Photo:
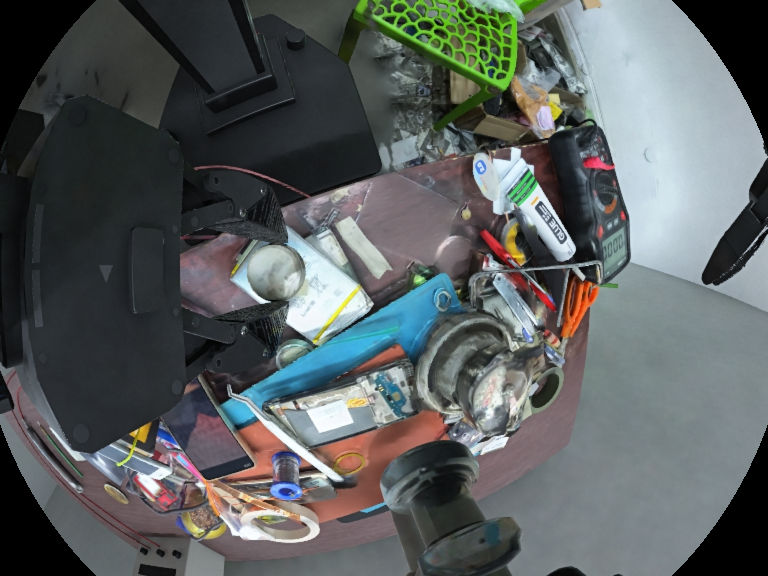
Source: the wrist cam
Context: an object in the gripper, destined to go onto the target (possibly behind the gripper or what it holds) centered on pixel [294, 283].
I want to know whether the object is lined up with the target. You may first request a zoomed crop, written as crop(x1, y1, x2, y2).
crop(170, 150, 450, 430)
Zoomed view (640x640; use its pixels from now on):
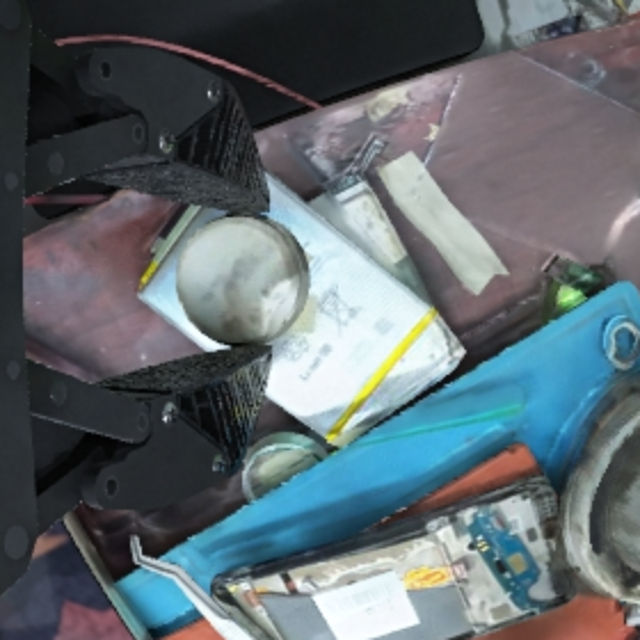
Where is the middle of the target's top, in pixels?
[283, 304]
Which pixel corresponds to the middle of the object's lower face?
[246, 279]
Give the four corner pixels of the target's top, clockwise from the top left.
[244, 150], [436, 312], [325, 439], [134, 296]
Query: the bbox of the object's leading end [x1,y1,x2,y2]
[183, 214, 310, 345]
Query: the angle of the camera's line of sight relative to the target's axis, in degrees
15.8°
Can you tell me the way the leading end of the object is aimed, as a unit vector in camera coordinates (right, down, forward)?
[-0.25, -0.05, 0.97]
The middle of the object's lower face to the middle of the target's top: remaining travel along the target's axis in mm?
Can't tell exactly from this far: roughly 12 to 37 mm. A closer look would help.
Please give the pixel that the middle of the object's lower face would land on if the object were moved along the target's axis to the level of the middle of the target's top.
[254, 264]
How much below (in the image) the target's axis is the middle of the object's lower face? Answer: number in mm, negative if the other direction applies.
-15.5
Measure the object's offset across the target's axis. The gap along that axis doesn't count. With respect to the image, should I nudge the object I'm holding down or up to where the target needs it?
down
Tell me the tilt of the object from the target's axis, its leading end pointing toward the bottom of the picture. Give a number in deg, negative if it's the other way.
13.3
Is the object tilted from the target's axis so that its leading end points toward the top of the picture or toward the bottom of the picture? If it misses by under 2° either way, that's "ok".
Down
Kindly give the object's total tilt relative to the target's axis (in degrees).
13.4°
